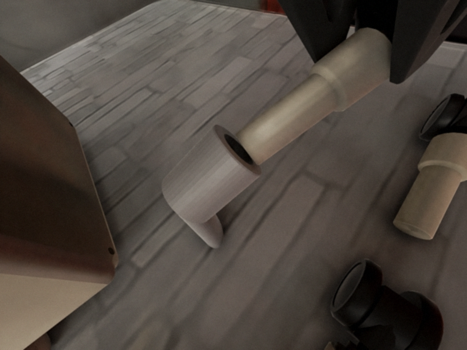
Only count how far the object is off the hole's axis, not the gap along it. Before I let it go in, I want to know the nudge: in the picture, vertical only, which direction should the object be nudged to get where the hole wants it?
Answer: Up

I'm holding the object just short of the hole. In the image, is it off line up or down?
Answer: down

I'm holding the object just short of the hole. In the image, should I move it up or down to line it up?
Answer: up

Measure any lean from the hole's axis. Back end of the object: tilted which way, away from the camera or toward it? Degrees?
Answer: Away from the camera, 9°

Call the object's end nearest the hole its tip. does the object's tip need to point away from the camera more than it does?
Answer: yes

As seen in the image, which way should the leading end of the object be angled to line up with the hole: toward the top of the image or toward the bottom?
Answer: bottom
